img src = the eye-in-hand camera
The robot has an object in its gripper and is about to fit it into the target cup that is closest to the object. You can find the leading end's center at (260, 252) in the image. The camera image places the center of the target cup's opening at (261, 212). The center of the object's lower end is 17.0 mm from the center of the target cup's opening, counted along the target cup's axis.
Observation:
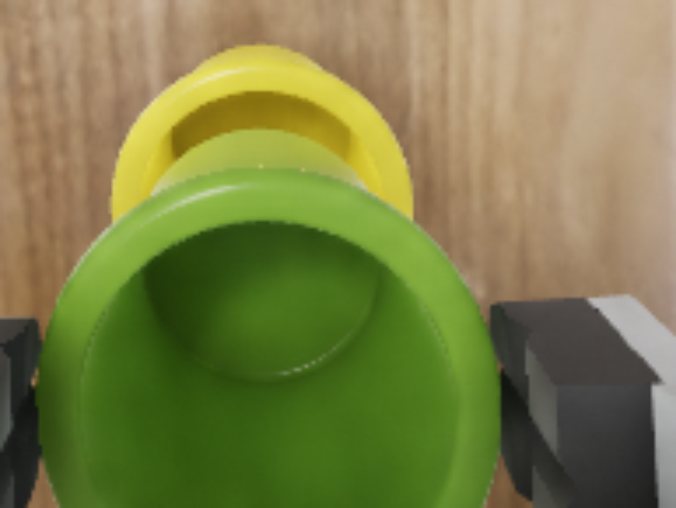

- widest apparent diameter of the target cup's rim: 248 px
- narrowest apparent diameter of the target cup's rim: 236 px
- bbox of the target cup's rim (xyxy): [139, 92, 384, 330]
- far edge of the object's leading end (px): (263, 378)
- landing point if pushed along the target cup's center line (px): (259, 201)
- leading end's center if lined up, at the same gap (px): (262, 265)
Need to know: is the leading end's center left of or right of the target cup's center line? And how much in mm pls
0 mm
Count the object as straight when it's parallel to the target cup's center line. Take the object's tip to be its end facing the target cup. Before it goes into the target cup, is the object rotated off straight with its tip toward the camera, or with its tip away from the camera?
It's rotated with its tip away from the camera.
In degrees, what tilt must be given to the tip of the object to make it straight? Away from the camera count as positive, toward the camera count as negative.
-4°
